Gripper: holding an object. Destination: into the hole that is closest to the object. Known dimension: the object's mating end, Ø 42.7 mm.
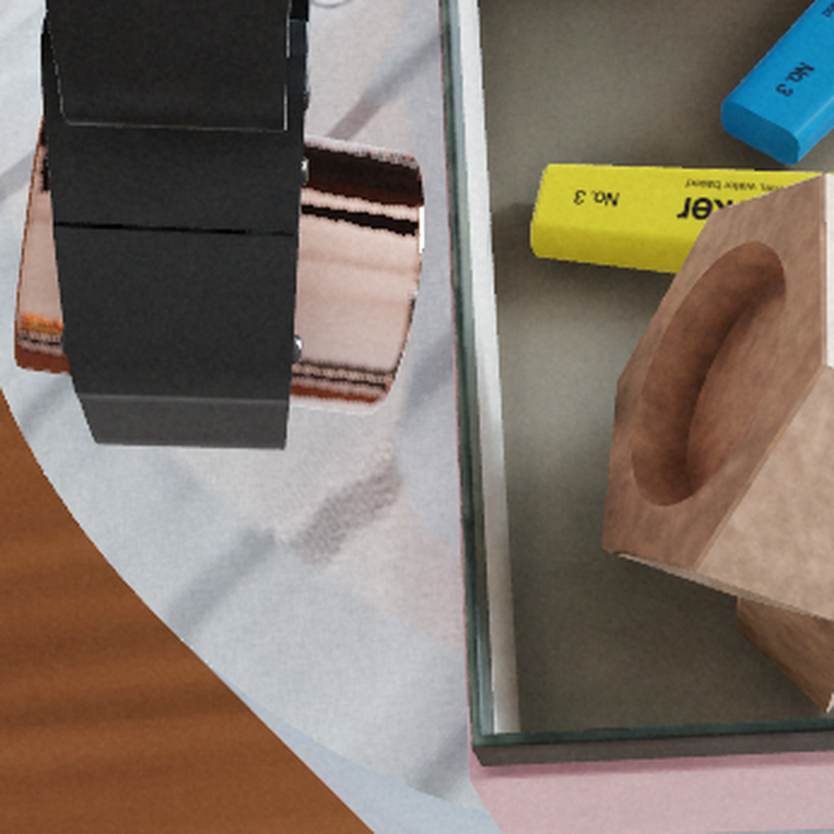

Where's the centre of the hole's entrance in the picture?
(702, 373)

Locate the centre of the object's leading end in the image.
(389, 286)

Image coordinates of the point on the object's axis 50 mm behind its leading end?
(77, 237)

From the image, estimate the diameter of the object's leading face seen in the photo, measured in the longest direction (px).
265 px

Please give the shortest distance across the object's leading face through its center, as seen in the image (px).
56 px

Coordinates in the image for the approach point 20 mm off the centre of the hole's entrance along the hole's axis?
(593, 332)

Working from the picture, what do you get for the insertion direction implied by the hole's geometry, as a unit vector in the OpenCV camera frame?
[0.93, 0.33, 0.18]

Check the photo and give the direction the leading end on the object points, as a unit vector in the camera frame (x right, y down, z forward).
[0.97, 0.13, 0.20]

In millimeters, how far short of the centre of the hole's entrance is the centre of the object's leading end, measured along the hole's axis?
52.7 mm

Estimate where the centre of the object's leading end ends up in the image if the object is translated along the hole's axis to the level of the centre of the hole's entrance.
(676, 394)

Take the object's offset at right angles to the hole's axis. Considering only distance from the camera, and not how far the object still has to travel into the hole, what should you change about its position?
Move it closer to the camera

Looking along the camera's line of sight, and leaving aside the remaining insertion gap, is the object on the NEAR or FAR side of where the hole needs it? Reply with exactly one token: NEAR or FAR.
FAR

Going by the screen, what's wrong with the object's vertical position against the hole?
It's low

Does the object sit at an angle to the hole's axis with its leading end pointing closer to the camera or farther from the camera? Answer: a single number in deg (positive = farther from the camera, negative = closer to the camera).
+3

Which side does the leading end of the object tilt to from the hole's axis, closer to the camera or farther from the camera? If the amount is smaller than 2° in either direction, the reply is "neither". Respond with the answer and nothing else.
farther

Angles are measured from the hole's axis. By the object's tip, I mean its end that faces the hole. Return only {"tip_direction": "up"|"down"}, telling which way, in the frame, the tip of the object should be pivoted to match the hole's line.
{"tip_direction": "down"}
